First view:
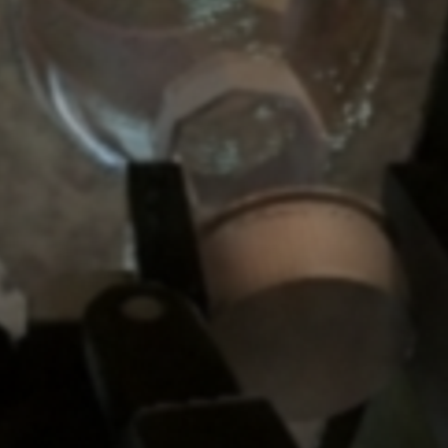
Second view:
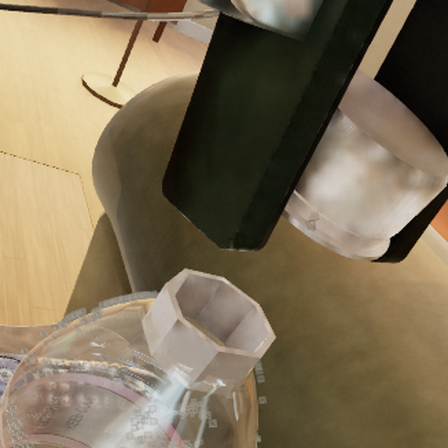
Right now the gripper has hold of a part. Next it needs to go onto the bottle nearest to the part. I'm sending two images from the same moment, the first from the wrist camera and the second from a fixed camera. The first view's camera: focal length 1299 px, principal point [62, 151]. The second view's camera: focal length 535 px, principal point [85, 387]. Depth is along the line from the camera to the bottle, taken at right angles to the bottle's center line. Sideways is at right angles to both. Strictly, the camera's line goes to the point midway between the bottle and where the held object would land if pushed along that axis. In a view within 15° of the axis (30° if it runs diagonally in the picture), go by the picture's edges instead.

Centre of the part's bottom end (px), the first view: [283, 272]
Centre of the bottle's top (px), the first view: [243, 160]
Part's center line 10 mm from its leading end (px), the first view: [300, 331]
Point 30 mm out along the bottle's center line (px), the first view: [283, 289]
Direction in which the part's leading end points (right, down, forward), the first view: [-0.07, -0.64, 0.76]
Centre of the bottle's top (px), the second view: [221, 311]
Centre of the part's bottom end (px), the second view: [312, 191]
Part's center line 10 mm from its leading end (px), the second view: [362, 139]
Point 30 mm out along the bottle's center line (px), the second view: [323, 176]
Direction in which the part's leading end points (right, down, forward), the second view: [-0.42, 0.51, 0.75]
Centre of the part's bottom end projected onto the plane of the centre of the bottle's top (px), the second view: [222, 309]
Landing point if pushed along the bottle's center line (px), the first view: [247, 157]
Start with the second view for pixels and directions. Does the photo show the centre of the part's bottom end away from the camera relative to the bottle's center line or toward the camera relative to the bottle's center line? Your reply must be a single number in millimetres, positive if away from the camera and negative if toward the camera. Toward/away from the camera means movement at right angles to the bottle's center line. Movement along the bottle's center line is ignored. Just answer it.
0.7
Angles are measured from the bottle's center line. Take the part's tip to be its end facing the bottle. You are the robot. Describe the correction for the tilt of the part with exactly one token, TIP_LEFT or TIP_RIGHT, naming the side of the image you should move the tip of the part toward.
TIP_RIGHT
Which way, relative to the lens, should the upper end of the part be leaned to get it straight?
Away from the lens
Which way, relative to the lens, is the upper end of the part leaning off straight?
Toward the lens
